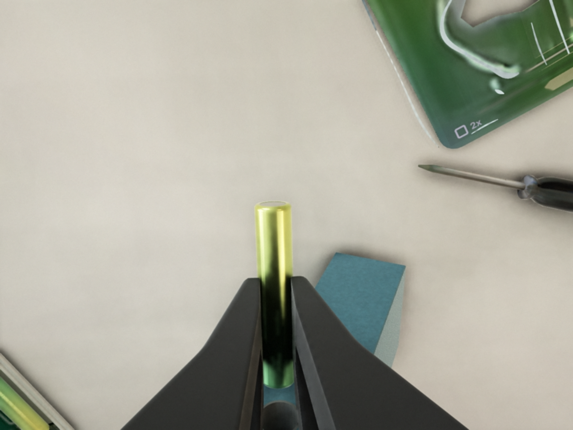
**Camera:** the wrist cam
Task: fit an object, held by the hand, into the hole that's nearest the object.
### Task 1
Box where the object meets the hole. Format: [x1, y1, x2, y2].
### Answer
[190, 210, 410, 430]
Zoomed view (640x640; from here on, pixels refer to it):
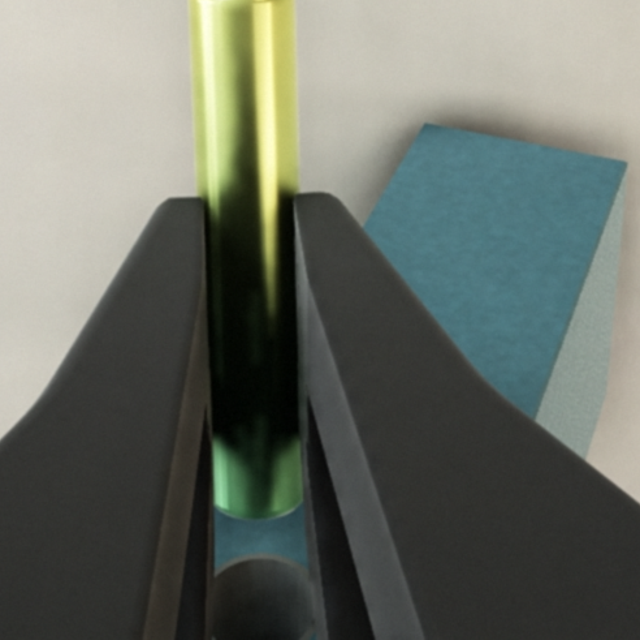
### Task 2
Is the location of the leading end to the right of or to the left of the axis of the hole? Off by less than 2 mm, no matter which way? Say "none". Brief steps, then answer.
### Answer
Leading end at (258, 505), hole at (258, 604)
Gap along the axis ≈ 11.8 mm
Pushed straight in, it lands at (264, 608)
Its miss has a component of 5.1 px to the right
Scale that way ≈ 12.23 px/mm
Offset = 5.1 / 12.23 = 0.4 mm
Answer: none
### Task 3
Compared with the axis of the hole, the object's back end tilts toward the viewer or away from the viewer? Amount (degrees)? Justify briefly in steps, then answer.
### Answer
Leading end at (258, 505)
30 mm back along its center line: (246, 134)
If it were straight, that would be at (239, 188)
The difference has a component of 67.9 px away from the viewer
At about 8.01 px/mm, that's 67.9 / 8.01 = 8.5 mm
Its back end leans asin(8.5 / 30) = 16° that way, so its leading end points toward the viewer
Answer: away, 16°
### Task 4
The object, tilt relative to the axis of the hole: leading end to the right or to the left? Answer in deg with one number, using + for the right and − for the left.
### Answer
-1
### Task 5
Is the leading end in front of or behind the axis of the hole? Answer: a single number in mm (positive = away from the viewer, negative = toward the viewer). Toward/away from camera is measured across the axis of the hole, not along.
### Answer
-0.4
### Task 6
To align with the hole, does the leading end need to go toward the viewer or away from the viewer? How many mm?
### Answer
away, 0.4 mm
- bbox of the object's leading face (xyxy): [208, 479, 307, 533]
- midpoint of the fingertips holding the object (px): (249, 259)
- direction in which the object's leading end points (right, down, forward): [0.03, 0.98, 0.21]
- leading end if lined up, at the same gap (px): (252, 501)
